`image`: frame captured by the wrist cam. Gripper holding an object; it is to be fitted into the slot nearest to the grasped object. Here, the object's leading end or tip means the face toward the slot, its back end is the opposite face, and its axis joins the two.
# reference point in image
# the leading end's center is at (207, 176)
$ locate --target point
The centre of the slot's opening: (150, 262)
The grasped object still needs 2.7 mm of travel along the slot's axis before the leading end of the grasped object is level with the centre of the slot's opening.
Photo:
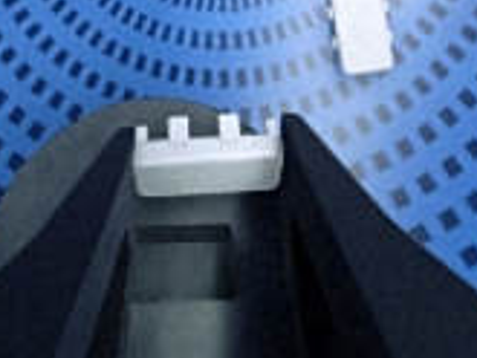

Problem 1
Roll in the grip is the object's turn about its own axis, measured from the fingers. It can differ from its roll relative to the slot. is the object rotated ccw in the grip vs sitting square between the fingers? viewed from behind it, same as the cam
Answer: yes
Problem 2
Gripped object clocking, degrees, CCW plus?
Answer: +4°
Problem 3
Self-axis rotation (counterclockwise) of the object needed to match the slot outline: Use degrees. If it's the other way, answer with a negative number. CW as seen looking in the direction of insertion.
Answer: -1
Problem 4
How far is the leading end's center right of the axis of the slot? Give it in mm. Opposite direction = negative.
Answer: 10.3
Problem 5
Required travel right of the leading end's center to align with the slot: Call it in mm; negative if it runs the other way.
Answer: -10.3
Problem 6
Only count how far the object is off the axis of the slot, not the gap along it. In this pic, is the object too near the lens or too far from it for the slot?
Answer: Too far
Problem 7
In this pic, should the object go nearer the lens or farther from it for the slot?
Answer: Nearer
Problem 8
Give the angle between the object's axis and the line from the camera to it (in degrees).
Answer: 22 degrees
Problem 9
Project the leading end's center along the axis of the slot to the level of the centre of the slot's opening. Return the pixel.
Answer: (207, 182)
